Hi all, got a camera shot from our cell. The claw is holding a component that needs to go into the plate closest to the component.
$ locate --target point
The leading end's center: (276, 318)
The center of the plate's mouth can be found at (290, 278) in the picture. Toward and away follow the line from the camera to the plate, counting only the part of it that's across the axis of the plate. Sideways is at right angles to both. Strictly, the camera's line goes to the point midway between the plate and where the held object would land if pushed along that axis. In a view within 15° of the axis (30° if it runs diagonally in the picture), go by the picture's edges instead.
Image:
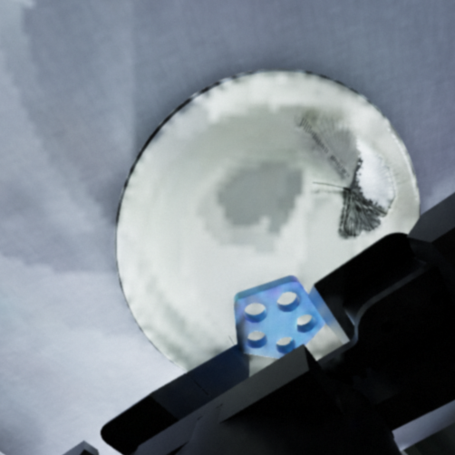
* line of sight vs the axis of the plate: 29°
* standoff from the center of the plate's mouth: 12.4 mm
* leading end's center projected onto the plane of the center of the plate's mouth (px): (270, 308)

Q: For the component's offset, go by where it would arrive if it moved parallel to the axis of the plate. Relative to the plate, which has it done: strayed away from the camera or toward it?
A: away

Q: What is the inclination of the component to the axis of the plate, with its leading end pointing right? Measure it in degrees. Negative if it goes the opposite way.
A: 8
